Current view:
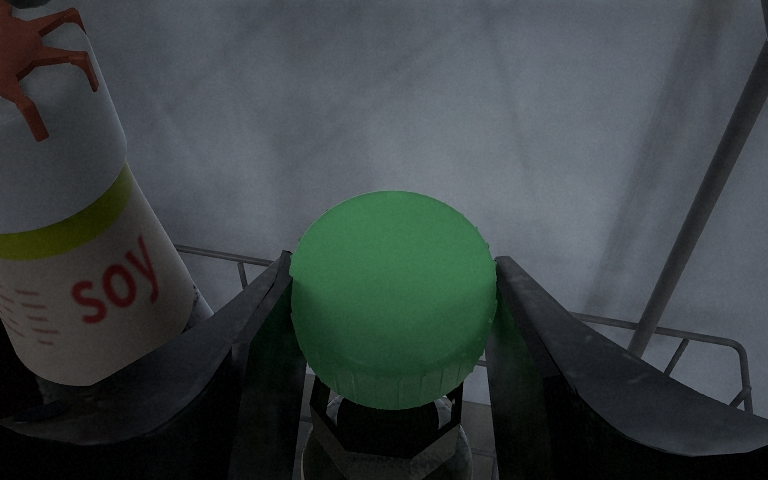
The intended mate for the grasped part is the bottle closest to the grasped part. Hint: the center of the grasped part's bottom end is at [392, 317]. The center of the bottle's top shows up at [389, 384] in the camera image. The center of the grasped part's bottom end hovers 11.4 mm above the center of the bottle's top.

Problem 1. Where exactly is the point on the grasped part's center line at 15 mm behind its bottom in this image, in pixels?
[392, 281]
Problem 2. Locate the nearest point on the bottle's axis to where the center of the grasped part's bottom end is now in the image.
[389, 354]
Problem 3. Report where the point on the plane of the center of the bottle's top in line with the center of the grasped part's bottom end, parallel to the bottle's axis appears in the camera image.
[392, 348]
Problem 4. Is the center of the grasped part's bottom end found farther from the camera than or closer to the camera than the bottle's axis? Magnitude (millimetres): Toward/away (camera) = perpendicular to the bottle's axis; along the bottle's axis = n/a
farther, 8.1 mm
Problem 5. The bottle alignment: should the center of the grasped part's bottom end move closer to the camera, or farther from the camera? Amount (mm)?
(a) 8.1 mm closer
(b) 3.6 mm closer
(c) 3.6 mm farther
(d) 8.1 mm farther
a
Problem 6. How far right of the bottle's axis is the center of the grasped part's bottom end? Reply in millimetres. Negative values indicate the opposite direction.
0.5
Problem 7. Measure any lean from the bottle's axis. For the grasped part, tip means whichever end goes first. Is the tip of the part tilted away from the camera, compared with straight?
Yes
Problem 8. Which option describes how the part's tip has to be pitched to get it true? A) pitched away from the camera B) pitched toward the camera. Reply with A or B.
B
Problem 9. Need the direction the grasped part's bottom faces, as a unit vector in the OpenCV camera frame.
[0.01, 0.51, 0.86]
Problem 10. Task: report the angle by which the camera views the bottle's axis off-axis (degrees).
28°
